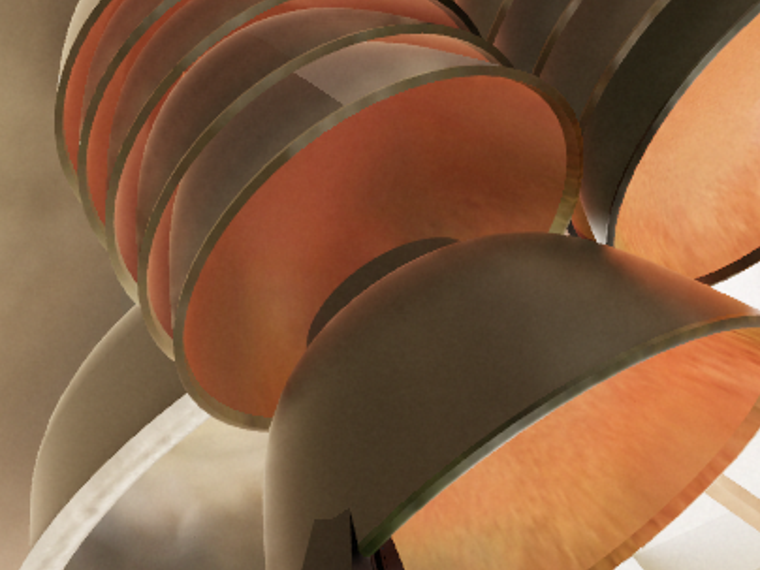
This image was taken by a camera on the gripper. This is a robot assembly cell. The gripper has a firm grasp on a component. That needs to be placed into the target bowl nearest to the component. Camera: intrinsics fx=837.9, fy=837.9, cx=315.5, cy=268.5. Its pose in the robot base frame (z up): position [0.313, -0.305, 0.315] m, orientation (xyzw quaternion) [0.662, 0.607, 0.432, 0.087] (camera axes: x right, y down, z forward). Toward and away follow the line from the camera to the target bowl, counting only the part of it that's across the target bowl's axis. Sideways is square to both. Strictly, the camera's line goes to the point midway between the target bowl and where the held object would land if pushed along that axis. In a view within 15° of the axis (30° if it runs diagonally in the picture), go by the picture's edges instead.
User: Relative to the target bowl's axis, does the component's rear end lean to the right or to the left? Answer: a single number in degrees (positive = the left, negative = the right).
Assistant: 2

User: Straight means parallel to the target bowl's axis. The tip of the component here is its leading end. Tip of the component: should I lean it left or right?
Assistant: Left.

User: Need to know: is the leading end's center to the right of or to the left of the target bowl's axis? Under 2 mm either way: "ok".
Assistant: Left

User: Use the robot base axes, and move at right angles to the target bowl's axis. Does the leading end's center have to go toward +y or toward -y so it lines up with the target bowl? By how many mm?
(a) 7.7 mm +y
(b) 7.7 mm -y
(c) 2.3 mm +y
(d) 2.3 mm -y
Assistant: a

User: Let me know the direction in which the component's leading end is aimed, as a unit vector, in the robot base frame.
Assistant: [-0.02, 0.03, -1.00]

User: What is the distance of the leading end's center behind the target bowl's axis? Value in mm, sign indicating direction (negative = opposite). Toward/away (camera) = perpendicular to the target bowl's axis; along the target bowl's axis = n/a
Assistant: -5.6

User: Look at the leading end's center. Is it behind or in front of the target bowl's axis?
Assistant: In front

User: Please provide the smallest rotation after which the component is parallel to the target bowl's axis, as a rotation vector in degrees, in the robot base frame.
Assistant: [-2, -1, 0]
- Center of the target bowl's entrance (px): x=394, y=276
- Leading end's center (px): x=396, y=312
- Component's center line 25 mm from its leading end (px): x=449, y=387
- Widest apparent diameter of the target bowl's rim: 456 px
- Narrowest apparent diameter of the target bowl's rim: 261 px
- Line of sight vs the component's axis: 58°
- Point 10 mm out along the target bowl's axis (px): x=414, y=301
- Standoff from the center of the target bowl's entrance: 12.8 mm
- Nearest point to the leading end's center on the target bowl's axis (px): x=420, y=308
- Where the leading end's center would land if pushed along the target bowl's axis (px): x=370, y=279
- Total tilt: 2°
